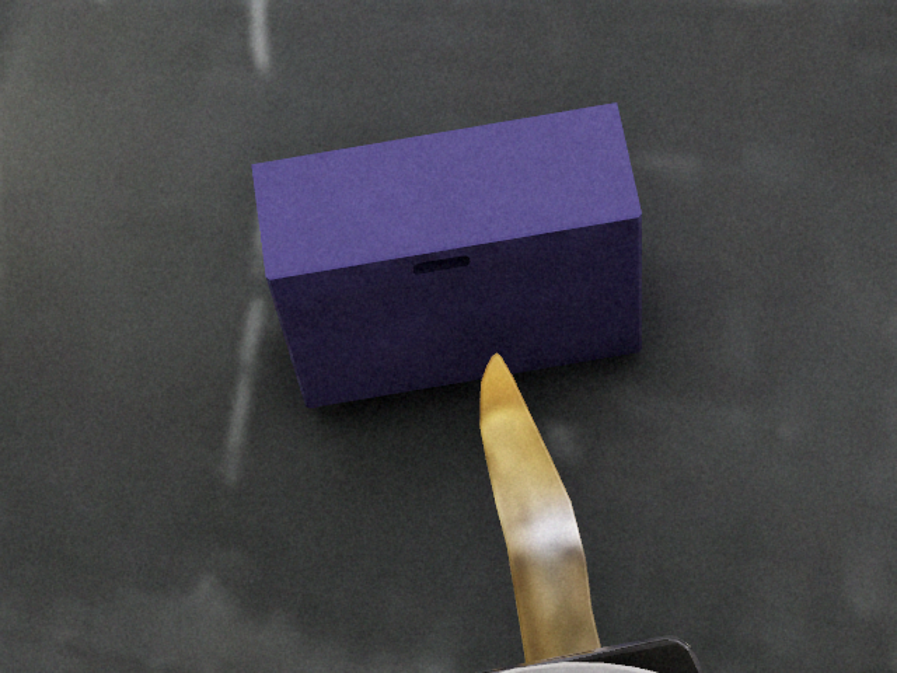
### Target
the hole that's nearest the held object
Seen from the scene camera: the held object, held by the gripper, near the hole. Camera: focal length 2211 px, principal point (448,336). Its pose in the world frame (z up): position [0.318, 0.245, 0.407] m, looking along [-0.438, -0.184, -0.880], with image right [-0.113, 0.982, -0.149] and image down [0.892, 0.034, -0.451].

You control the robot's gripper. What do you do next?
Twist the held object 3 deg counterclockwise, as seen from its tail end. Move the held object 6.1 mm left and 3.4 mm away from the camera. Then guide it straight in.
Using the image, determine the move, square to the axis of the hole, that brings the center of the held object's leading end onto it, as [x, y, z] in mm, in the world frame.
[1.6, -6.1, -3.0]
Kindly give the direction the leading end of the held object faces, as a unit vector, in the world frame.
[-0.96, -0.28, 0.02]
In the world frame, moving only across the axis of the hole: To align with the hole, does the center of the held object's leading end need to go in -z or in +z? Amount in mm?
-z, 3.0 mm
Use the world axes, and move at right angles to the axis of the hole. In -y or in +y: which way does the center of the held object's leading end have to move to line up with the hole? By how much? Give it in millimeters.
-y, 6.1 mm
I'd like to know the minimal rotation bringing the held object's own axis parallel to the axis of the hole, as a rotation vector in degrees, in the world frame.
[0, -1, -1]
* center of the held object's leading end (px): (494,352)
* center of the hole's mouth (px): (441,264)
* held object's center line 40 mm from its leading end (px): (539,579)
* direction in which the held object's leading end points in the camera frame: [-0.17, -0.87, 0.46]
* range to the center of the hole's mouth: 37.2 cm
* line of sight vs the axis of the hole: 60 deg
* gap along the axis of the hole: 19.9 mm
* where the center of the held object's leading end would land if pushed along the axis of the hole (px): (475,248)
